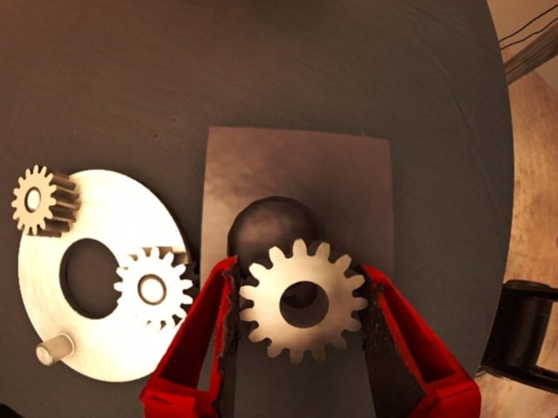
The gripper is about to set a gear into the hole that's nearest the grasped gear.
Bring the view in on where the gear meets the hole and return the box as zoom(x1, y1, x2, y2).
zoom(160, 158, 420, 418)
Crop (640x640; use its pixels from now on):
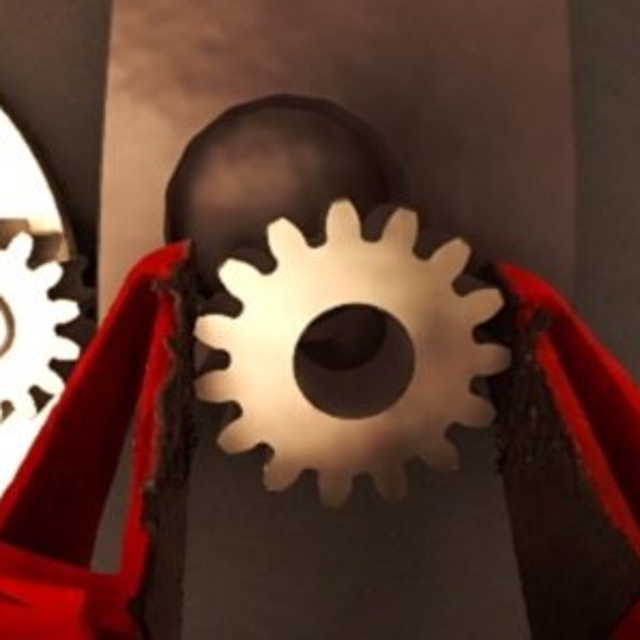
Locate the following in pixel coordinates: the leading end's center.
[341, 327]
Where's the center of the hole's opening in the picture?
[290, 219]
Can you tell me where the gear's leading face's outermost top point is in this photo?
[341, 198]
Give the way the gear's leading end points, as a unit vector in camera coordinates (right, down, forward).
[0.01, 0.11, 0.99]
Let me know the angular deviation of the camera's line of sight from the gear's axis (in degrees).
11°
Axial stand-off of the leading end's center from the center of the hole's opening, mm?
Hard to tell from nearly end-on: about 3 to 16 mm. A look from the side would help.
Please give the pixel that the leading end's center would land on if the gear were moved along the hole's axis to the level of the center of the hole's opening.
[327, 315]
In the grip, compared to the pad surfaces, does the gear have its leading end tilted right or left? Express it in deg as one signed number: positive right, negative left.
0
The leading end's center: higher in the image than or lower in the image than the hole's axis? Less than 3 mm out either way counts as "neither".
Lower
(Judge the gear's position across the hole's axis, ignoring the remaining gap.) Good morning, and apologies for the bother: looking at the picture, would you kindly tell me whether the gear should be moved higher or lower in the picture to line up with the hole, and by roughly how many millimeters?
Higher, by 17.9 mm
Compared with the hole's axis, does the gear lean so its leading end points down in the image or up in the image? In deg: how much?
Up, 1°
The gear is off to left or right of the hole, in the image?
Right
